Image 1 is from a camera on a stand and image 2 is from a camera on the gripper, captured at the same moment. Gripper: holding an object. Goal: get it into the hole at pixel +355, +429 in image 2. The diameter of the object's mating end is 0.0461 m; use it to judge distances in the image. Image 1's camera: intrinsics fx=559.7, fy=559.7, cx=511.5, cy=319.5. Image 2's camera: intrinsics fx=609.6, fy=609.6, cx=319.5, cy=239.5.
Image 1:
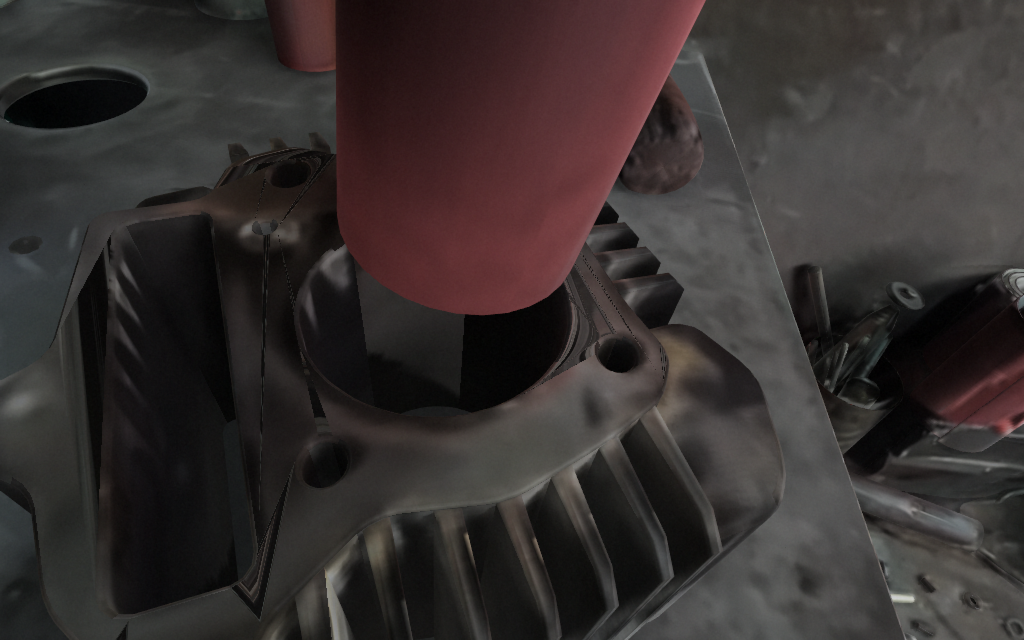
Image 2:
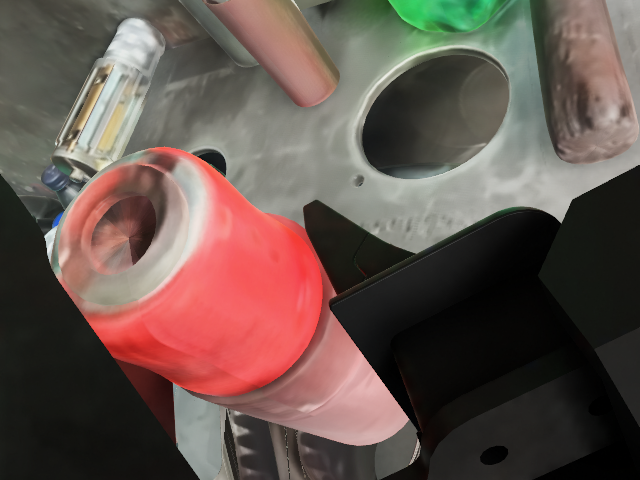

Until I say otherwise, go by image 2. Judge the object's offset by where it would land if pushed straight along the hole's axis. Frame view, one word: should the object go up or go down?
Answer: down
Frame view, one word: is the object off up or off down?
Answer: up
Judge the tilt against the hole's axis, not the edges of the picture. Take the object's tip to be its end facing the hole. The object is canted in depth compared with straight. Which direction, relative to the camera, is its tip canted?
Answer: Away from the camera
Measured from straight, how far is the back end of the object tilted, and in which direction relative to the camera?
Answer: 9°, toward the camera
